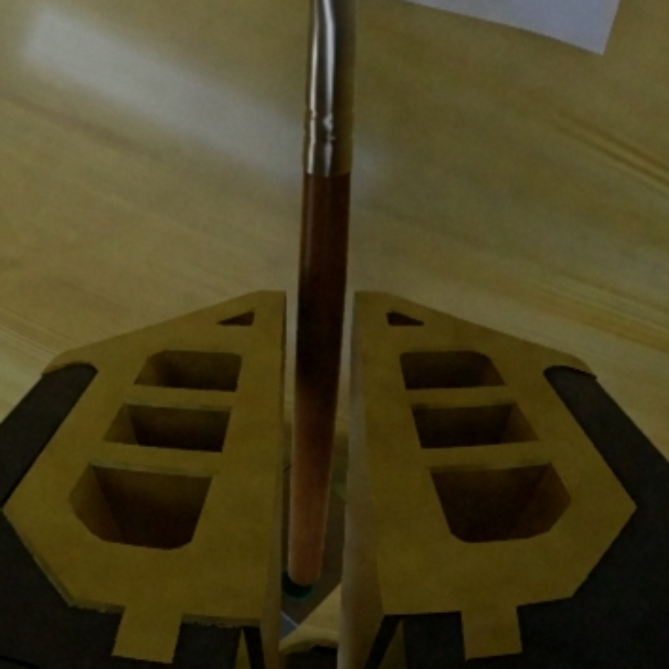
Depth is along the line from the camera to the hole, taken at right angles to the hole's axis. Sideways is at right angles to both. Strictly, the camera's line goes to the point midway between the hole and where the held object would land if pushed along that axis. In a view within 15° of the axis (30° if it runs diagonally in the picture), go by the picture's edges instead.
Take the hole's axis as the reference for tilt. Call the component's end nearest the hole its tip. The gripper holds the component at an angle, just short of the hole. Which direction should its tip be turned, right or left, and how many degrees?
Left, 17 degrees
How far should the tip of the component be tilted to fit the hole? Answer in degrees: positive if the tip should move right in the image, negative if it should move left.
-17°
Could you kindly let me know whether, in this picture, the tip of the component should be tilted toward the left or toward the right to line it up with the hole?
The tip should be tilted toward the left.
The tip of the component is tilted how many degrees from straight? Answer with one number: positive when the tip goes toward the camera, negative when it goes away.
-19°
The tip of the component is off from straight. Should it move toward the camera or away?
toward
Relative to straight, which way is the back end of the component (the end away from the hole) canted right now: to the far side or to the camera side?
Camera side
